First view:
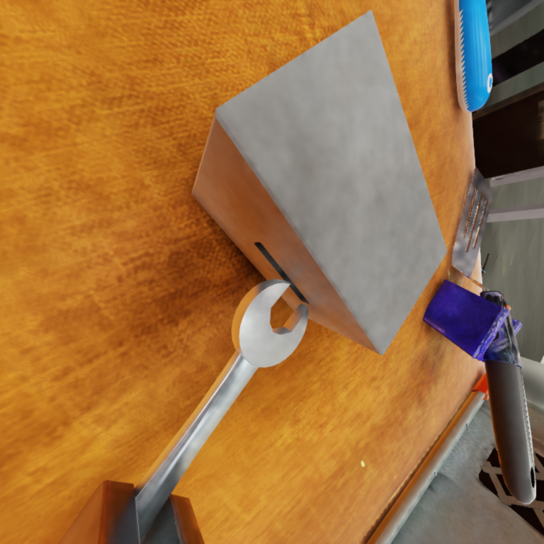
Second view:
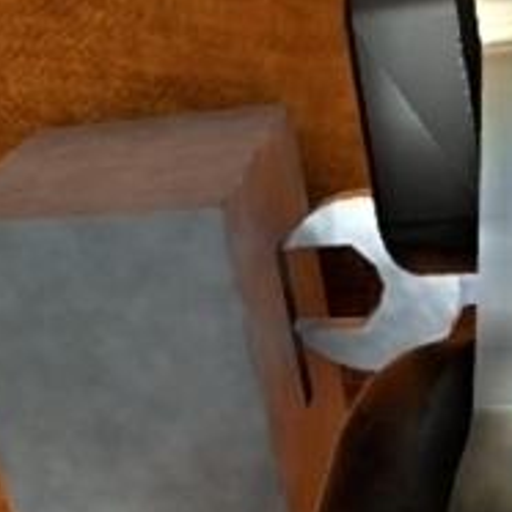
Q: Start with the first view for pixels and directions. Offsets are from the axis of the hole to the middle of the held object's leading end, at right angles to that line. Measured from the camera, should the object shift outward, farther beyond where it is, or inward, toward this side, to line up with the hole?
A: Inward
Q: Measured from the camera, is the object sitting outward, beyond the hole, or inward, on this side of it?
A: Outward
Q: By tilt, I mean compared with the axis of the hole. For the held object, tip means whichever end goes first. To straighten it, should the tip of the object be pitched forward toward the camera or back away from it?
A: The tip should be pitched forward toward the camera.
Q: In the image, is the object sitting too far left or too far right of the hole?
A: Right
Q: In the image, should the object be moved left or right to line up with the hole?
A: Left
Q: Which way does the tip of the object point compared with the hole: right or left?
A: Left
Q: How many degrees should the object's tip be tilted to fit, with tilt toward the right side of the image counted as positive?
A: 5°
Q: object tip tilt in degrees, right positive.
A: -5
